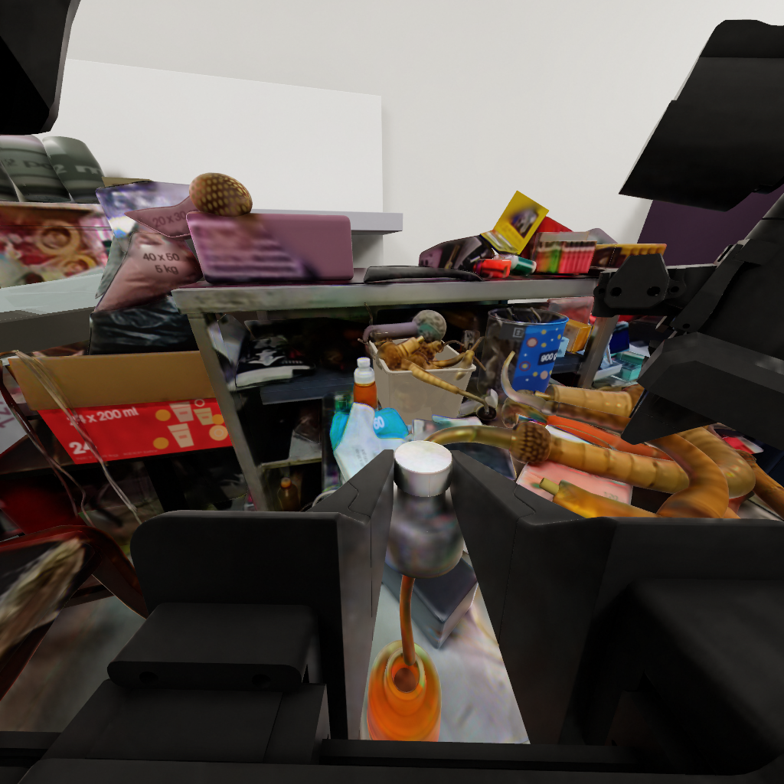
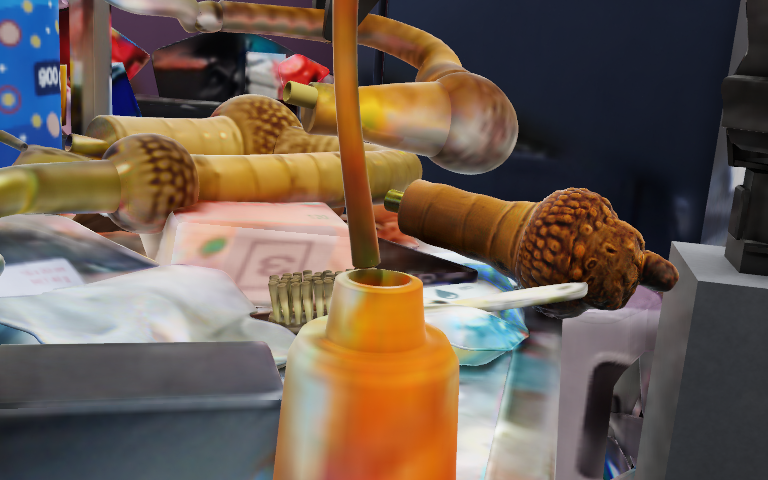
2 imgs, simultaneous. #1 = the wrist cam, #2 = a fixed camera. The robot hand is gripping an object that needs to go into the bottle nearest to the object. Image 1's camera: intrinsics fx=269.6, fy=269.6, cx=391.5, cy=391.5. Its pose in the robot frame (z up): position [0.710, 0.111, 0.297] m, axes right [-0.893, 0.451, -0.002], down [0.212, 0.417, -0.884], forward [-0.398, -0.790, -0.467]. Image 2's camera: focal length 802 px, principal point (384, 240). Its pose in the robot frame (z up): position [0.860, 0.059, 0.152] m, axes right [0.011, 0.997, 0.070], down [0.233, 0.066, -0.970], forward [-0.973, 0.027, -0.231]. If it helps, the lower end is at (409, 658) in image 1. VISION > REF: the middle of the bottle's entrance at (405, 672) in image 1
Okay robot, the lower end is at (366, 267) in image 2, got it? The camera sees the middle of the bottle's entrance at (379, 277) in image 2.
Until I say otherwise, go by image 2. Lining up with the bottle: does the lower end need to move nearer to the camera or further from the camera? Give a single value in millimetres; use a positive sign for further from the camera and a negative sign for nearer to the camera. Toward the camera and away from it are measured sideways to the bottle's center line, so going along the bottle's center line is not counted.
-4.2

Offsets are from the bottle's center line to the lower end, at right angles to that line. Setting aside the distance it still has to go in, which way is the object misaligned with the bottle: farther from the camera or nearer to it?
Farther

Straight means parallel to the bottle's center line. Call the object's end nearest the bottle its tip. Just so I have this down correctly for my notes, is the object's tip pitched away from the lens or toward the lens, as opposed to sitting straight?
Toward

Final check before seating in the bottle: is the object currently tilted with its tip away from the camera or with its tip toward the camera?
It is tilted with its tip 4° toward the camera.

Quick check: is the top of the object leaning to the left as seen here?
Yes.

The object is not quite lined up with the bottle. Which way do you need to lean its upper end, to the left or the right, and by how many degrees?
To the right, 7°

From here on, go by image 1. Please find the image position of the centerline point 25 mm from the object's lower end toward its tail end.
(410, 629)

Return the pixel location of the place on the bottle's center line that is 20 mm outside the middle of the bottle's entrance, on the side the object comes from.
(406, 655)

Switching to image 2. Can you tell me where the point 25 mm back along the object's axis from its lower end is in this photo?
(360, 163)

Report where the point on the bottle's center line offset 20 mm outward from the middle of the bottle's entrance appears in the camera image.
(385, 194)

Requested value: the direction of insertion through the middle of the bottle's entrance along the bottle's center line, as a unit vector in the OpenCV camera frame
[-0.07, 0.97, 0.23]

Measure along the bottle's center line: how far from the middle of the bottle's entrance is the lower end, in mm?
1.2 mm

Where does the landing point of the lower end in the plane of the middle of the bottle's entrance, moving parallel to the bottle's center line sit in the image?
(366, 271)

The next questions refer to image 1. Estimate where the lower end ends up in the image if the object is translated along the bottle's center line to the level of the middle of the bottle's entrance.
(409, 659)

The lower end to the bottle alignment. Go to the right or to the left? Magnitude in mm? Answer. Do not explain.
left, 1.7 mm

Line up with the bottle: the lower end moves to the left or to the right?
left
